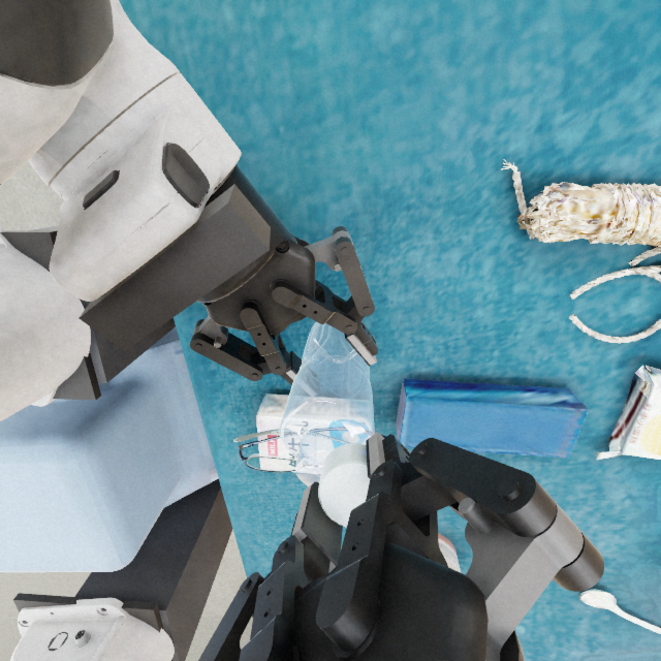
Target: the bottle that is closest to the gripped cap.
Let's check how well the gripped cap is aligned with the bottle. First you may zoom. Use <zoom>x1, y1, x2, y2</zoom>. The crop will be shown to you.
<zoom>240, 330, 470, 560</zoom>
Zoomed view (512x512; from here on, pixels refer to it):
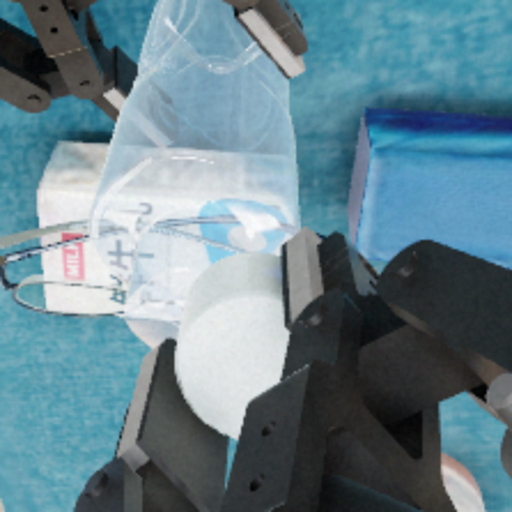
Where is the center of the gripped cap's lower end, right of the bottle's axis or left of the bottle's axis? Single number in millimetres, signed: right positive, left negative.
17.0
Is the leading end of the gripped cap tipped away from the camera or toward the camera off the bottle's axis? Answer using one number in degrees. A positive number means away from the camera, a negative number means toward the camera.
13
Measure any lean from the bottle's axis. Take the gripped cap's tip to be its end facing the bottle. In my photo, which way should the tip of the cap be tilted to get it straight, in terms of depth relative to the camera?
Toward the camera
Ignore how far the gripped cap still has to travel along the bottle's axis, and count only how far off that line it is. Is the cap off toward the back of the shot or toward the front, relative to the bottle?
Toward the front
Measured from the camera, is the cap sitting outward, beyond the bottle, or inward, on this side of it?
Inward
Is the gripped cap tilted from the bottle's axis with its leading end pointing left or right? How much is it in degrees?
1° right
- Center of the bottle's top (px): (184, 318)
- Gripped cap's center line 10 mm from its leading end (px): (258, 348)
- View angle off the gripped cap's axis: 29°
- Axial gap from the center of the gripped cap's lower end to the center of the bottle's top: 5.7 mm
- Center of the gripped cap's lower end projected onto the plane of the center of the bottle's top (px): (259, 305)
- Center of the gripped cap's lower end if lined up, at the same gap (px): (182, 335)
